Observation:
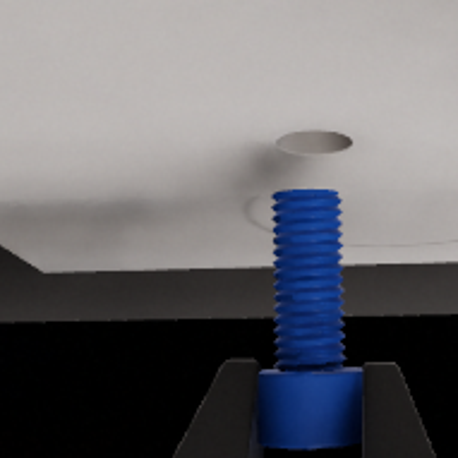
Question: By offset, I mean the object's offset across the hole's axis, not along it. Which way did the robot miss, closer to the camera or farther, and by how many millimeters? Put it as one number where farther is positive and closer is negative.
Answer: -3 mm

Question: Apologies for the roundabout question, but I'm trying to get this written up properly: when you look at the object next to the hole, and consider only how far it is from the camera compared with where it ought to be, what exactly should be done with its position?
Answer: Move it farther from the camera

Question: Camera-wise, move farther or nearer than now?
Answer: Farther

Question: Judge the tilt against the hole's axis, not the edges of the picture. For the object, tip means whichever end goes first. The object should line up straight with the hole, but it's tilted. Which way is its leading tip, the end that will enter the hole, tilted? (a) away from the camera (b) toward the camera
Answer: b

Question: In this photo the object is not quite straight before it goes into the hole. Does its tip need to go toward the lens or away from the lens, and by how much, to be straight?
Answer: Away from the lens, 9°

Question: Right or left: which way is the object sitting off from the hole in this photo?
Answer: left

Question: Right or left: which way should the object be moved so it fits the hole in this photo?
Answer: right

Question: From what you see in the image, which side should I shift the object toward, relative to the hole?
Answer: The right
